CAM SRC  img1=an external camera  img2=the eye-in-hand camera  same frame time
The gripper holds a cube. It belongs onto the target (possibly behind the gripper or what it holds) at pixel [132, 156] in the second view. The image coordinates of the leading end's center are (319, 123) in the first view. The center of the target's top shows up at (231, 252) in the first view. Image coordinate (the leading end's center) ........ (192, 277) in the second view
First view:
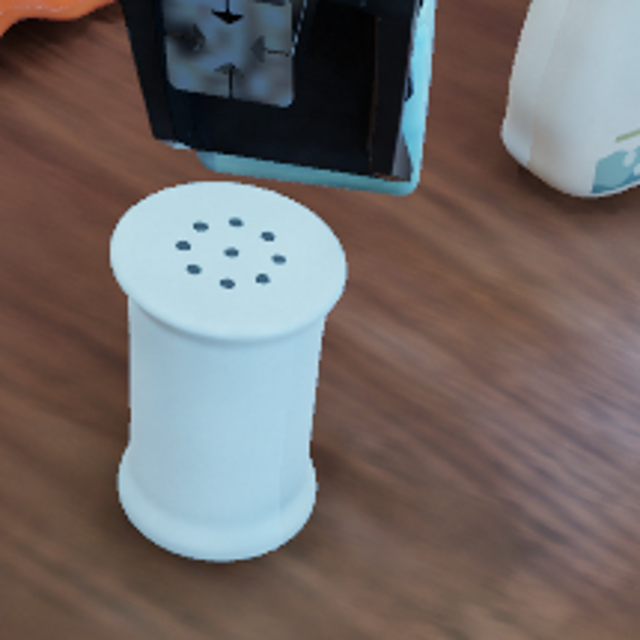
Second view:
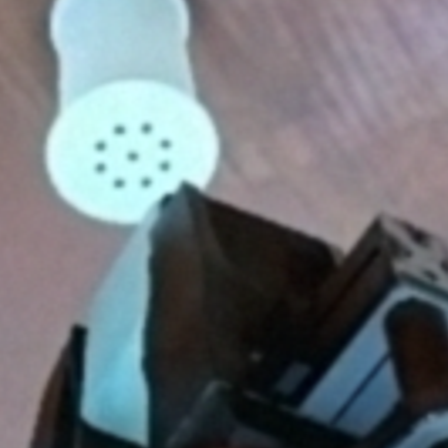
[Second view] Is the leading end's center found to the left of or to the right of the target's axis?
right
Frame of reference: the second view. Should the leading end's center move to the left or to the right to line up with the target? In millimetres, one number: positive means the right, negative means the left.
-7.1
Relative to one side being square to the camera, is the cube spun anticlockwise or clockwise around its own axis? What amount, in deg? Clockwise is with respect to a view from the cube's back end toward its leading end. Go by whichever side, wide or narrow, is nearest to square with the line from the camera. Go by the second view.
clockwise, 28°
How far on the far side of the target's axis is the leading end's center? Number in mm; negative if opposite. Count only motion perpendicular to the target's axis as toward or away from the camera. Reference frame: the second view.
6.5
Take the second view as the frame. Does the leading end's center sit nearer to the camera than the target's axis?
no
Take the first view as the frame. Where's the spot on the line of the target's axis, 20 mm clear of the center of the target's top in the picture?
(237, 131)
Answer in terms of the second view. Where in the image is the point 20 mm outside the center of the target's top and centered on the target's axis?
(140, 230)
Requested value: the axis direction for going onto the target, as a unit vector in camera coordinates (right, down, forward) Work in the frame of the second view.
[-0.11, -0.43, 0.90]
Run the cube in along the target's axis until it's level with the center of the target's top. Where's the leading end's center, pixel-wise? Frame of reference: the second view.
(177, 181)
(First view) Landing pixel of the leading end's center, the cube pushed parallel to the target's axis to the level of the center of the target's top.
(304, 274)
